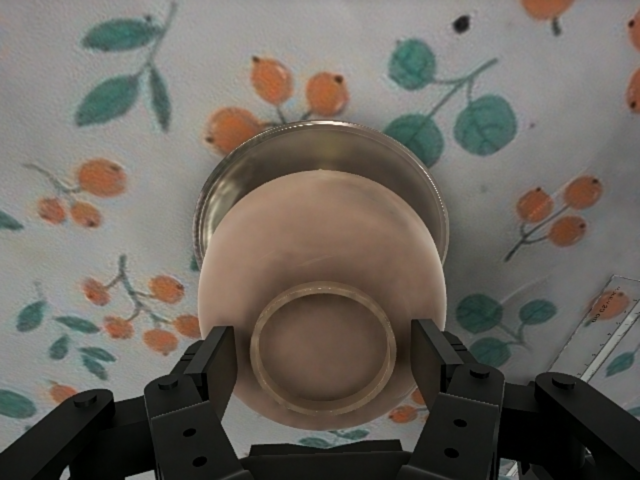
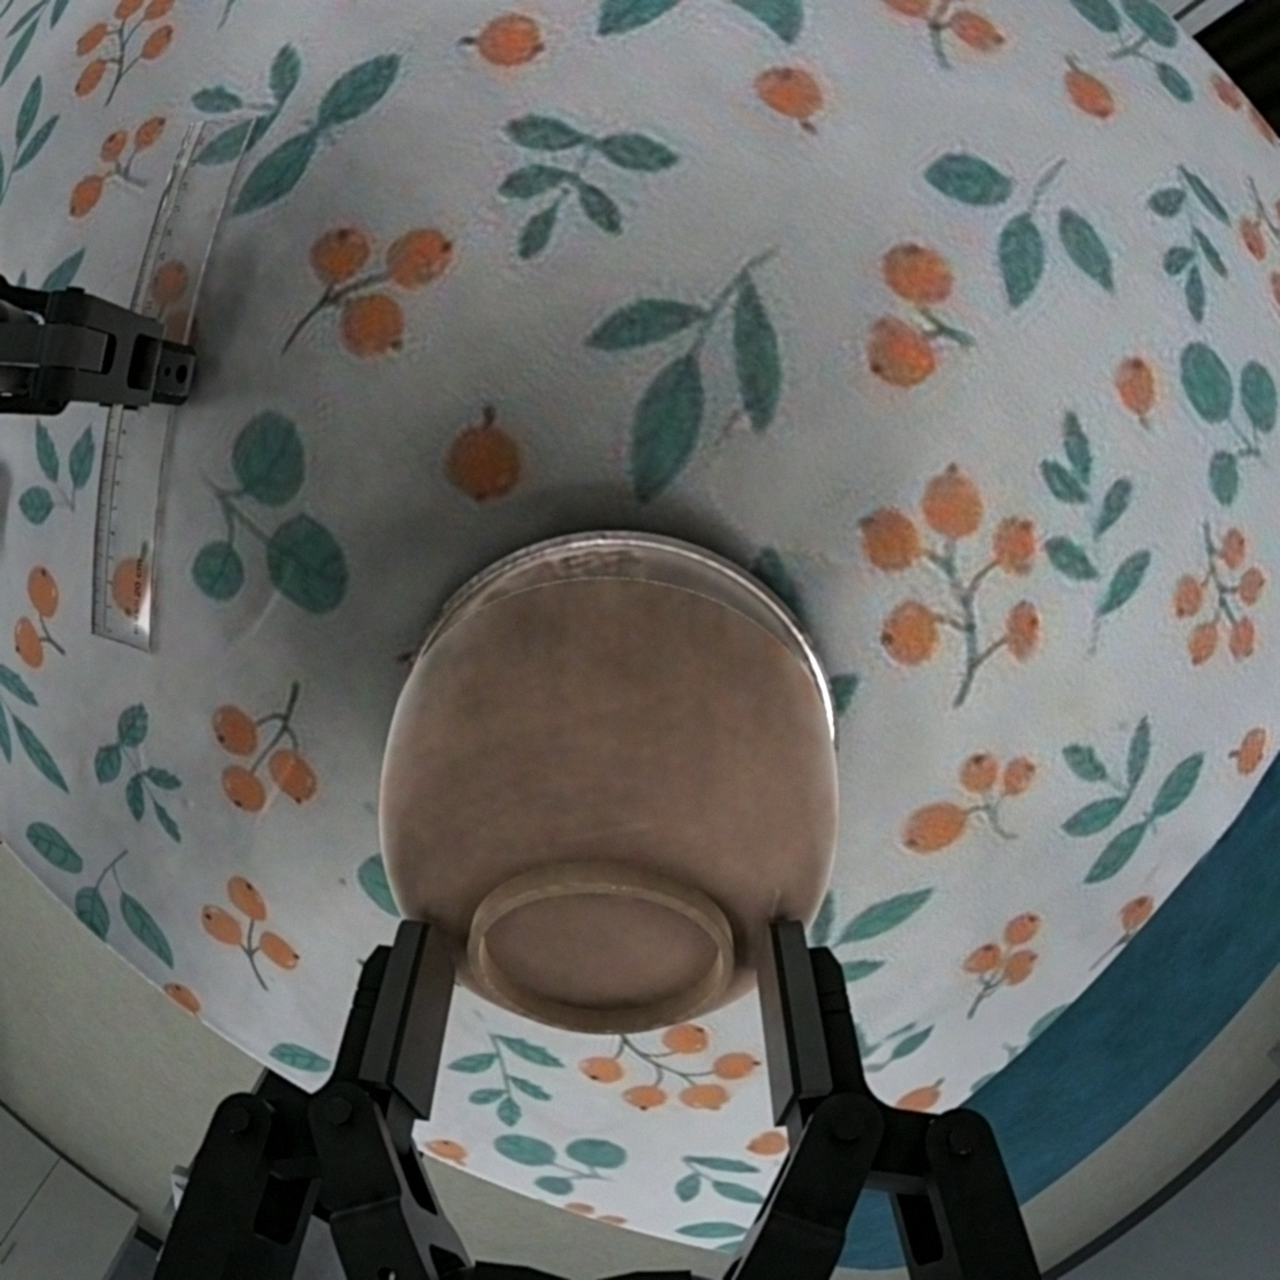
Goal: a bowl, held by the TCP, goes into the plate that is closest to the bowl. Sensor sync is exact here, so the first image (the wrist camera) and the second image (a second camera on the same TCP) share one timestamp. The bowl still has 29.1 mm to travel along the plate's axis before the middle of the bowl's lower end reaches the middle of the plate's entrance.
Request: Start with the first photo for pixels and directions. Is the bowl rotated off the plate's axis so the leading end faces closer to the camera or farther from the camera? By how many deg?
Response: 13° farther

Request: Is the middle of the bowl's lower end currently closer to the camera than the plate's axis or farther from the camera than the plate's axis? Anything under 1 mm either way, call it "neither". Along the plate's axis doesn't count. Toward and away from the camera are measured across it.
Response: farther

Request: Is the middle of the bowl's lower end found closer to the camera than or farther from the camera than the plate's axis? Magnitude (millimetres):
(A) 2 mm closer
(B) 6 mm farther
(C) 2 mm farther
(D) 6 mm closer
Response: B
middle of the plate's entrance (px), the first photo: (321, 249)
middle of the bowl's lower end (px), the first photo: (321, 289)
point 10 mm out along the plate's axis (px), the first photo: (321, 259)
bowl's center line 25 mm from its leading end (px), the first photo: (322, 312)
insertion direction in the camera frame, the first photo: [-0.01, -0.49, 0.87]
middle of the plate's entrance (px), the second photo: (614, 764)
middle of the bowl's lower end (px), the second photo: (610, 788)
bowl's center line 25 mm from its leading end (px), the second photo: (606, 854)
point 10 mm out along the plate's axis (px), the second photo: (613, 778)
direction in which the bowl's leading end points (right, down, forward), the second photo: [0.00, -0.44, 0.90]
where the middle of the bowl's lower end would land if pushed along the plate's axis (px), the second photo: (614, 746)
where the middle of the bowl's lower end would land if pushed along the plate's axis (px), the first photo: (321, 259)

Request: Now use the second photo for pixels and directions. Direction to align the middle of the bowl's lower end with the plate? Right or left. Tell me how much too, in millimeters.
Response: 1 mm right
